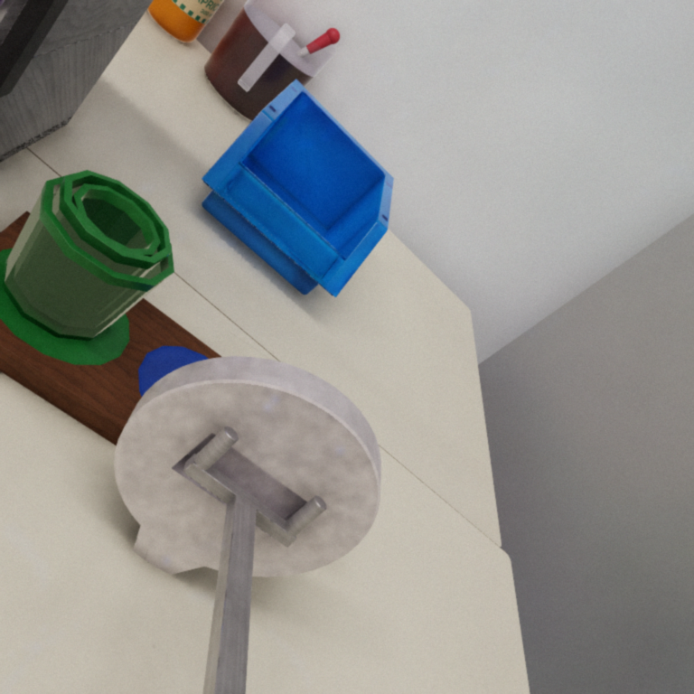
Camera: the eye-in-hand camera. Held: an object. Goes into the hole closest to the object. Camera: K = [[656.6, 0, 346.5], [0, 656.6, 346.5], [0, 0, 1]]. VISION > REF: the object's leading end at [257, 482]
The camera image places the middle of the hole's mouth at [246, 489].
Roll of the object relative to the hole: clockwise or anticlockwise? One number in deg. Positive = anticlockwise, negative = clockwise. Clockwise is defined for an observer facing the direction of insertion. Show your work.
Across its leading end, its midline runs from [205, 442] to [306, 519]
Matched to the hole, that would run from [204, 443] to [307, 518]
So it's rolled about 1° clockwise
Final answer: -1
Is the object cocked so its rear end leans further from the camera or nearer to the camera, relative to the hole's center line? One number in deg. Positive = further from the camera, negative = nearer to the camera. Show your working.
If it were straight, the object would be seen about 45° from end-on
It's seen about 34° from end-on
Its rear end leans 45 - 34 = 11° nearer to the camera, so its leading end points further from the camera
Final answer: -11
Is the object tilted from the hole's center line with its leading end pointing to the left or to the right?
Left
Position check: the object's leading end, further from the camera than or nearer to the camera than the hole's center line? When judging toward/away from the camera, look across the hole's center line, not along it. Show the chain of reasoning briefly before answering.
Leading end at [257, 482], hole at [246, 489]
Gap along the axis ≈ 5.6 mm
Pushed straight in, it lands at [260, 471]
Its miss has a component of 21.6 px nearer to the camera
Scale that way ≈ 2.07 px/mm
Offset = 21.6 / 2.07 = 10.4 mm
Final answer: Nearer
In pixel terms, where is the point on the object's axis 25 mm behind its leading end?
[254, 529]
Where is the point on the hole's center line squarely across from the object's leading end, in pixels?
[243, 501]
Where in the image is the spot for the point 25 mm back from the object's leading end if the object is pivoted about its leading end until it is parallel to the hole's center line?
[243, 540]
